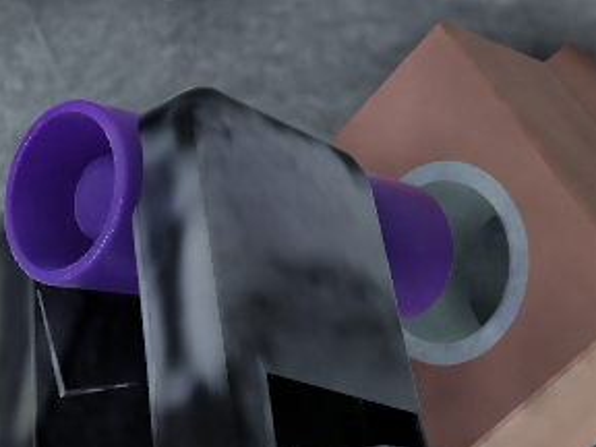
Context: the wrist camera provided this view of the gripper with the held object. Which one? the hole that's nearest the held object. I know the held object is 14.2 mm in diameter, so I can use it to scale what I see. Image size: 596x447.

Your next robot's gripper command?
Tilt the held object's back end 5° further from the camera, pivoting on its leading end. Shift the held object 1.9 mm further from the camera. Then slide it straight in.
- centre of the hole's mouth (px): [440, 260]
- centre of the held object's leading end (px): [393, 251]
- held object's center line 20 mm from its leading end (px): [270, 228]
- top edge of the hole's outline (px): [451, 180]
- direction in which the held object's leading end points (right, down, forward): [0.67, 0.24, 0.70]
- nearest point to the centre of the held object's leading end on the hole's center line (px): [379, 249]
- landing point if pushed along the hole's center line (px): [454, 262]
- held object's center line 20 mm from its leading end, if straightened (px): [255, 225]
